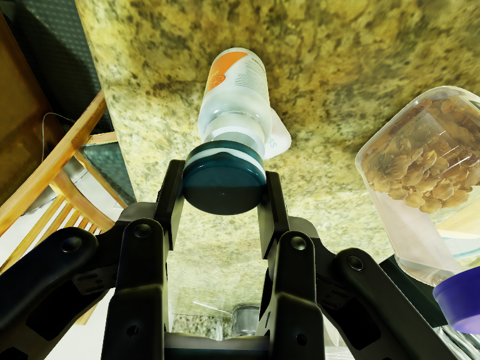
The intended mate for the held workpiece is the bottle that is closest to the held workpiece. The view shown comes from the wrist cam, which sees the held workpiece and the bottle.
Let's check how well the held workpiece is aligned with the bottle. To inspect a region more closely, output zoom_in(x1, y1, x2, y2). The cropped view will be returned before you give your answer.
zoom_in(160, 60, 320, 220)
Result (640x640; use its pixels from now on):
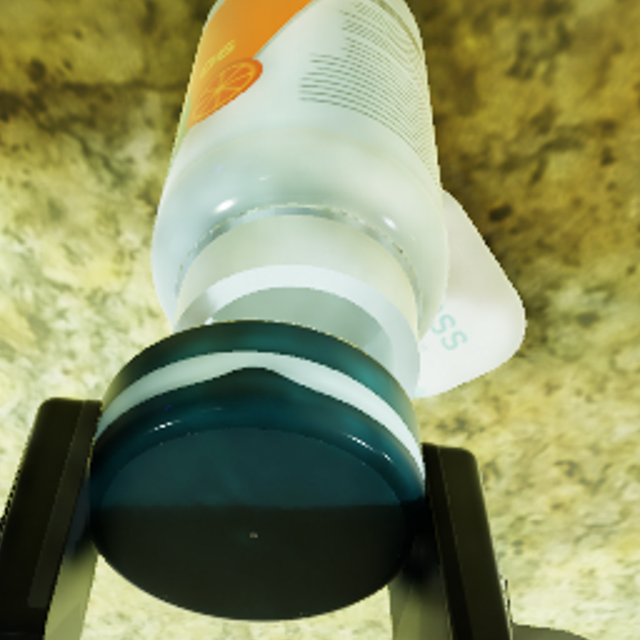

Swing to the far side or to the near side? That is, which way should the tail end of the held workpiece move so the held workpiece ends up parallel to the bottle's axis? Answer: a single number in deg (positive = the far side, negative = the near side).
-0.1

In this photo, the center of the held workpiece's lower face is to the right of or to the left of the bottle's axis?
Left

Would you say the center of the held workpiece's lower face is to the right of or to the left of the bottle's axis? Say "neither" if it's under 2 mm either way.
Left

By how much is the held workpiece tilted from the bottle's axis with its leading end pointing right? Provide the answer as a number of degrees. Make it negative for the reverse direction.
-1.3

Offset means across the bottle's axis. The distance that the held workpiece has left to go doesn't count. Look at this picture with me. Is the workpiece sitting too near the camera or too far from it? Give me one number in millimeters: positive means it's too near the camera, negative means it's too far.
+9.5 mm

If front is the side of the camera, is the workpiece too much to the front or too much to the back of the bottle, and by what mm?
Too much to the front, 9.5 mm.

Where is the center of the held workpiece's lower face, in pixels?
[260, 444]

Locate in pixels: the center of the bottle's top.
[294, 370]

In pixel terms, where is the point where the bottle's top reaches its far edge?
[285, 456]

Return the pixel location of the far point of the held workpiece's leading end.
[253, 541]

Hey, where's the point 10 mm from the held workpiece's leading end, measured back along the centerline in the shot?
[255, 504]

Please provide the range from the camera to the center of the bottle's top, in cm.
14.2 cm

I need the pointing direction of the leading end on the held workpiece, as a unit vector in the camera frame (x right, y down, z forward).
[0.01, -0.75, 0.66]

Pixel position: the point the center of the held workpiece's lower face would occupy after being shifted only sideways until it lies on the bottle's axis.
[285, 495]

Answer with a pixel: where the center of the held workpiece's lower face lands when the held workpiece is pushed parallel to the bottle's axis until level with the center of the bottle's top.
[272, 319]
